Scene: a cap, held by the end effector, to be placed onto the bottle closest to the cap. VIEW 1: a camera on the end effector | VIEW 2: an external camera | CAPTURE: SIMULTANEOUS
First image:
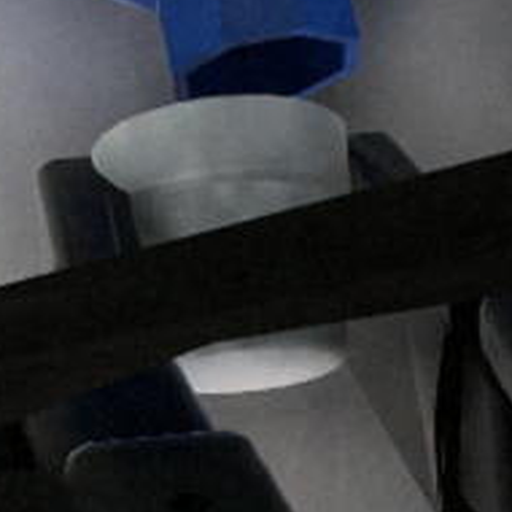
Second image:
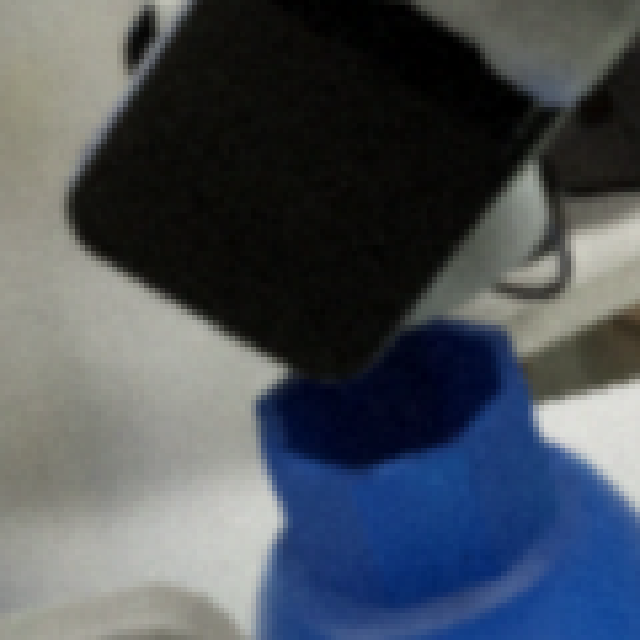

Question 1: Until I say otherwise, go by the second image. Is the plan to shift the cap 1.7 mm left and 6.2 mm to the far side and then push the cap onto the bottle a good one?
No. That move goes the wrong way. Swing the cap's tail end 3.1° to the near side, pivoting on its leading end. Shift the cap 1.7 mm left and 6.2 mm to the near side. Then guide it straight on.
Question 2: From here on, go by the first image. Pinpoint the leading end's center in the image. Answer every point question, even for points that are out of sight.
(216, 140)
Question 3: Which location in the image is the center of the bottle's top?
(265, 71)
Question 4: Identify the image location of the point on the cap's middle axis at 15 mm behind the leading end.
(237, 284)
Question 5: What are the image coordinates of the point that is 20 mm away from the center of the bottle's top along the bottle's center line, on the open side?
(306, 258)
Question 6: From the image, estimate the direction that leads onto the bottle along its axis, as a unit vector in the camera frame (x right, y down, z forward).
[-0.11, -0.92, 0.38]
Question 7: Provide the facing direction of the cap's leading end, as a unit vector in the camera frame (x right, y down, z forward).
[-0.06, -0.93, 0.37]
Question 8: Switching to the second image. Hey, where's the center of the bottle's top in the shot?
(389, 393)
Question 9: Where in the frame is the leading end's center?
(374, 260)
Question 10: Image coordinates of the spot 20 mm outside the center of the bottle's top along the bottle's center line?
(313, 140)
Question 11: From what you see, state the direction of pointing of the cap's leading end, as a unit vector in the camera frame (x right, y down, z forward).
[0.15, 0.87, 0.47]
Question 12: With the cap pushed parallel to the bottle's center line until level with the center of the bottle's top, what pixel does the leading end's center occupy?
(398, 341)
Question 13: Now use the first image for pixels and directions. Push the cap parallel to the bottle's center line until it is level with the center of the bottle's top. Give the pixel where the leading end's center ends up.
(203, 77)
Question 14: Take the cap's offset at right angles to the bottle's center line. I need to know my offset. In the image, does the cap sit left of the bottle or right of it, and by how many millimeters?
Left of it, 6.1 mm
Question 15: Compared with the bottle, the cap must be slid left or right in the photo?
Right
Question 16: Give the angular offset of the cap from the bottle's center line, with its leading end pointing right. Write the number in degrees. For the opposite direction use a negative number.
3.1
